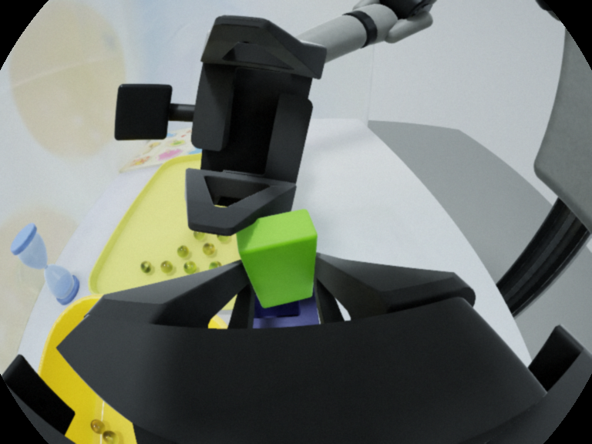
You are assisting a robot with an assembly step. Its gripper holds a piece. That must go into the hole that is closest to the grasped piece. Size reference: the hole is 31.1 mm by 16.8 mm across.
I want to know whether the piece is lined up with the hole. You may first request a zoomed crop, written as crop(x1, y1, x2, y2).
crop(180, 160, 380, 360)
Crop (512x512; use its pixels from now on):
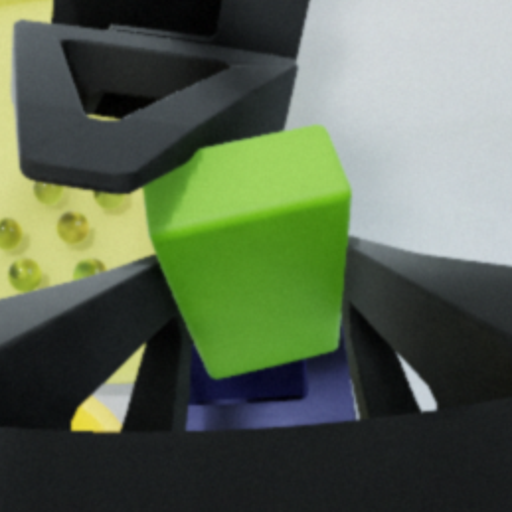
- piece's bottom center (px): (268,338)
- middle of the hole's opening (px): (239,371)
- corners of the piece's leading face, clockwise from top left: (199,324), (321,295), (340,351), (211,382)
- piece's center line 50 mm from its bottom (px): (247,208)
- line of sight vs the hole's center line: 28°
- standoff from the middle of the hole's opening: 9.5 mm
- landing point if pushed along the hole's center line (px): (270,358)
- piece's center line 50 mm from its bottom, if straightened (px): (250,177)

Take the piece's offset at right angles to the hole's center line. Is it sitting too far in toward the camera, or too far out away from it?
Too far out away from it

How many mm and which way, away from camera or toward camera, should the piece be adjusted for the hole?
2.2 mm toward the camera.

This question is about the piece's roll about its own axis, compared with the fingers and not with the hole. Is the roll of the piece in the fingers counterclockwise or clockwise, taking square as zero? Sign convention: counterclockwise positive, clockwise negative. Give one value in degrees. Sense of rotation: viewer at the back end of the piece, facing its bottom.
+10

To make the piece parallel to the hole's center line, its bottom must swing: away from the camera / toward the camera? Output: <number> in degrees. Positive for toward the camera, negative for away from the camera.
+7

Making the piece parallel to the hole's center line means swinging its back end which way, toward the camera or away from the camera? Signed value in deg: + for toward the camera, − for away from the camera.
-7

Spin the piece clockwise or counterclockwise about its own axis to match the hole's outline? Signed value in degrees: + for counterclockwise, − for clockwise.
-10

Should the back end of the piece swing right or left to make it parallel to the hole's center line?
right

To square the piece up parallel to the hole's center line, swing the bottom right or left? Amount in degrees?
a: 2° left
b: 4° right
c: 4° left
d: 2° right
a
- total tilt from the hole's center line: 7°
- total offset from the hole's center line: 8.0 mm
